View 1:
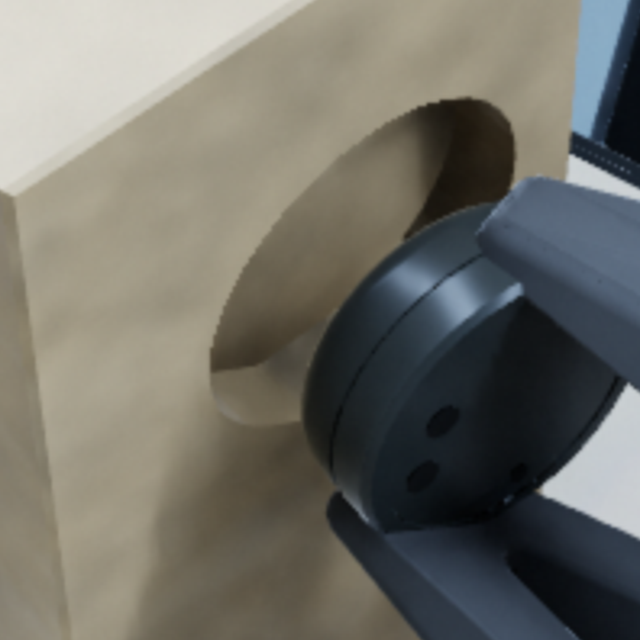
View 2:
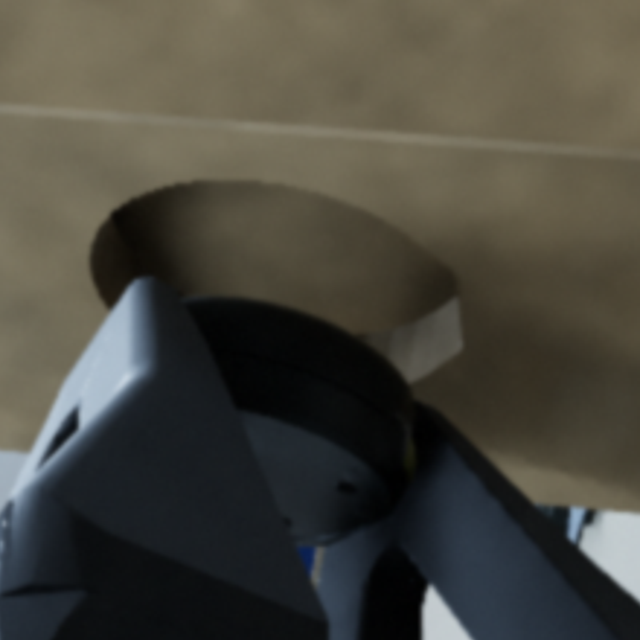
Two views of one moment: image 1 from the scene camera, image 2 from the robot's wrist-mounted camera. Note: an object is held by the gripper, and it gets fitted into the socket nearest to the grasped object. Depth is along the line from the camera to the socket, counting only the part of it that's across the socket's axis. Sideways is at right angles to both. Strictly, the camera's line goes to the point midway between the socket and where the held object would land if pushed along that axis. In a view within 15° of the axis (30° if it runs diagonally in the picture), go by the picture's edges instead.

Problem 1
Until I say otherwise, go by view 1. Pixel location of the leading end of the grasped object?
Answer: (417, 314)

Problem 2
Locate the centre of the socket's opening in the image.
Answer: (366, 267)

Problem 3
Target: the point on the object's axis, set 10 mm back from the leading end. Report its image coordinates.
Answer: (490, 388)

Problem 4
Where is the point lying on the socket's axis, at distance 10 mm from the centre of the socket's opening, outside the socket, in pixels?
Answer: (446, 338)

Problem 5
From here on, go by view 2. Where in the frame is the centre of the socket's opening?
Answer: (278, 296)

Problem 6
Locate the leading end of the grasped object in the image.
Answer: (269, 353)

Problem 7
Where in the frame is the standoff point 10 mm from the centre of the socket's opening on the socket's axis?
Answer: (257, 387)

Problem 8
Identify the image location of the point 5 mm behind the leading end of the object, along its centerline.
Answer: (257, 401)

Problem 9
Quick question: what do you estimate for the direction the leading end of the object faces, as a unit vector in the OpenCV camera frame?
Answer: [0.21, -0.87, 0.45]

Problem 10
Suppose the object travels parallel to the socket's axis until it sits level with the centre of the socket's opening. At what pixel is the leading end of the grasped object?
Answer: (282, 296)

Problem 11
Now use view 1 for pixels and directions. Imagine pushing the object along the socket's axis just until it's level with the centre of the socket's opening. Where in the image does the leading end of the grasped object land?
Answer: (367, 269)

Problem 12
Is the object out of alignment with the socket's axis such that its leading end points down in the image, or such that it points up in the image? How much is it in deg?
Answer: 3° up

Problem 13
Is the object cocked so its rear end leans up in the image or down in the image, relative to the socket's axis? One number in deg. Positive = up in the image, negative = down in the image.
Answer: -3

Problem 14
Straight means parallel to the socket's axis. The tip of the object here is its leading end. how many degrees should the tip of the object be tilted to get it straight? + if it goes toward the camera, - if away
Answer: +5°

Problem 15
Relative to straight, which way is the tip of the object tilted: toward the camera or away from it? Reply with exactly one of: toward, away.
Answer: away

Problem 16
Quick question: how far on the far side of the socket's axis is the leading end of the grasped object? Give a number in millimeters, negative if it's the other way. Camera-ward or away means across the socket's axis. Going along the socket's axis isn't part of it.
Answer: 0.4
